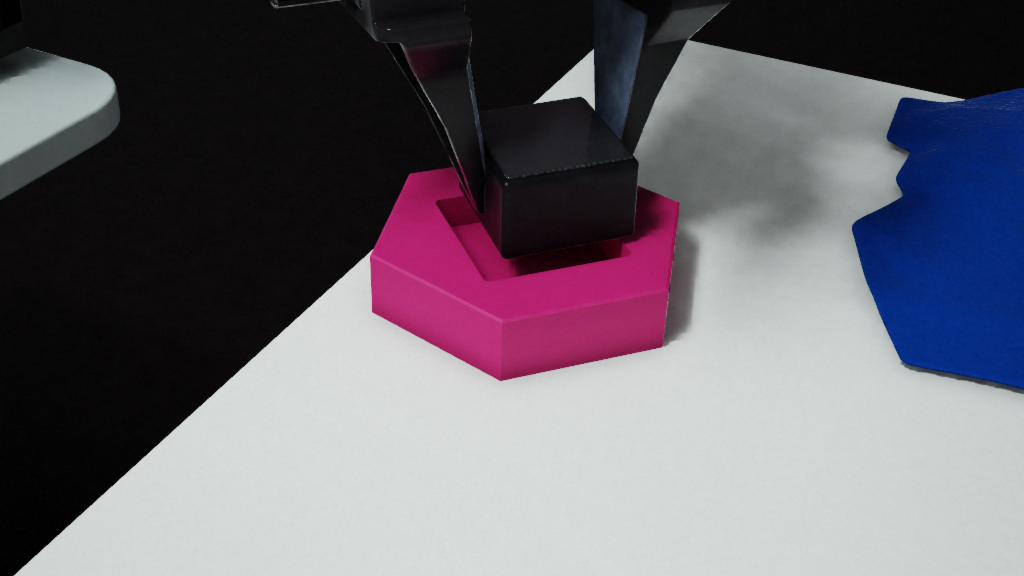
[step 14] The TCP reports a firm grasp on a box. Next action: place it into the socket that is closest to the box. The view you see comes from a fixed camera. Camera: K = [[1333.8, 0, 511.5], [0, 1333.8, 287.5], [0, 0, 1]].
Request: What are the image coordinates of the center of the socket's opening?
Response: (530, 227)

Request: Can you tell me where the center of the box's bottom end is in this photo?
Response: (544, 212)

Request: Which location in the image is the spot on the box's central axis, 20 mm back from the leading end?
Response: (545, 162)

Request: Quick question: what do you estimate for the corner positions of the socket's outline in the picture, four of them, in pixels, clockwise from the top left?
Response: (434, 200), (571, 178), (633, 255), (485, 282)

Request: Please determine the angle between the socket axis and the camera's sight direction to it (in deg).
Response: 59

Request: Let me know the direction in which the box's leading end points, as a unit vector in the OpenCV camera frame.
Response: [-0.01, 0.82, 0.58]

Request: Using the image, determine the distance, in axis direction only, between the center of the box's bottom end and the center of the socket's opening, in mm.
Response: 2.0

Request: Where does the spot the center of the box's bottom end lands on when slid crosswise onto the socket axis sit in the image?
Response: (531, 222)

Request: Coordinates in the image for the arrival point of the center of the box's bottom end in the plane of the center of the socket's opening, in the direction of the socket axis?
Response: (544, 217)

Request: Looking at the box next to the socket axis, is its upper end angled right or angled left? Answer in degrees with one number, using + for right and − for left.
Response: -1

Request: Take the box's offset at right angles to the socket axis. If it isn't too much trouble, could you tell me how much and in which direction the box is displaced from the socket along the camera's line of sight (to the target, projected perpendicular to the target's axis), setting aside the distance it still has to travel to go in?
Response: 7.1 mm away from the camera

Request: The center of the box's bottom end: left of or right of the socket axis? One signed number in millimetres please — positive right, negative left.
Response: 4.4

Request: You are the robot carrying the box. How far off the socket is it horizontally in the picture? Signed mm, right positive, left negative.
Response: +4.4 mm

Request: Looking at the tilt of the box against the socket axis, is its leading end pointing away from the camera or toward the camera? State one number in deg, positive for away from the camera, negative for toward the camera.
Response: 1
